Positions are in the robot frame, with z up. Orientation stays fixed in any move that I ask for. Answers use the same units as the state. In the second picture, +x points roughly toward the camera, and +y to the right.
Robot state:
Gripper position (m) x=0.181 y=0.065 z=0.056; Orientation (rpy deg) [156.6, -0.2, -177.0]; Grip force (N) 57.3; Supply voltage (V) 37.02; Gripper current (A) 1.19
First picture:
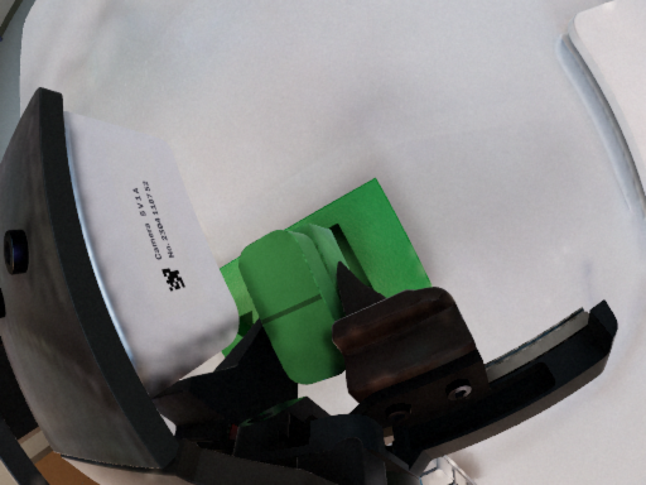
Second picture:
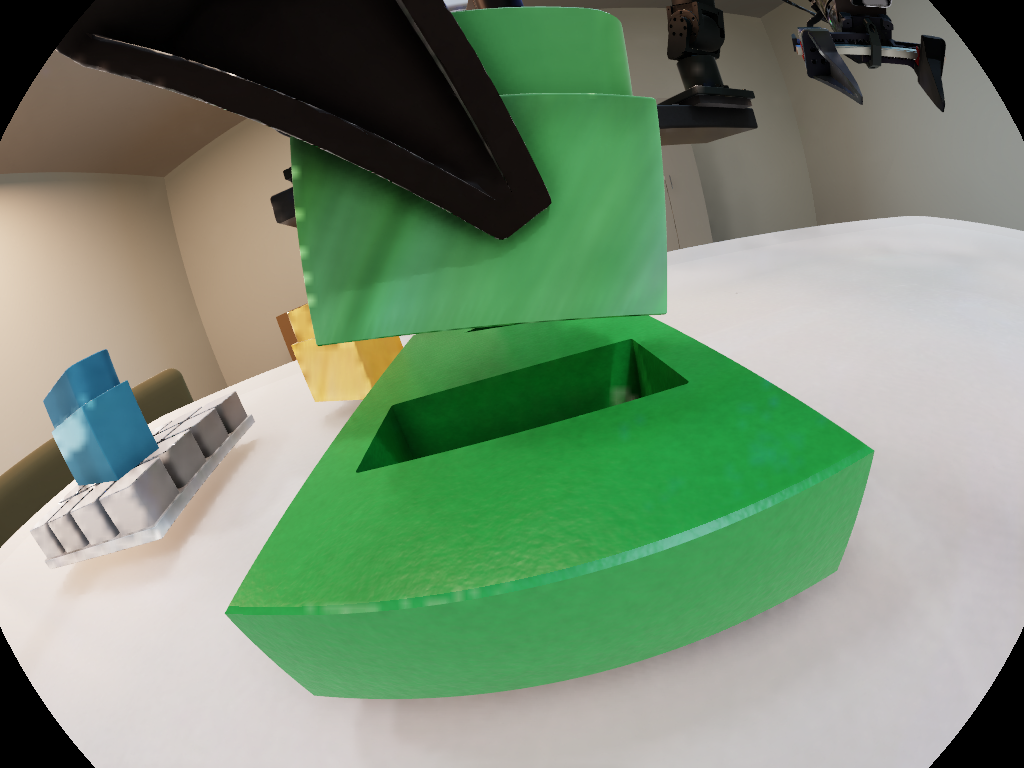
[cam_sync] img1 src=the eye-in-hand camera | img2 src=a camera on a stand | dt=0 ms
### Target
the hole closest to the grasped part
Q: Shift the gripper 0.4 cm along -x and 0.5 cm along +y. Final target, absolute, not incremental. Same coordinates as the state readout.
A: x=0.177 y=0.070 z=0.056

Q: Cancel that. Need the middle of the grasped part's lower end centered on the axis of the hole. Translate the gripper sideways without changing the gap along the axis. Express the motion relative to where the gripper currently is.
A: x=0.003 y=0.000 z=0.000
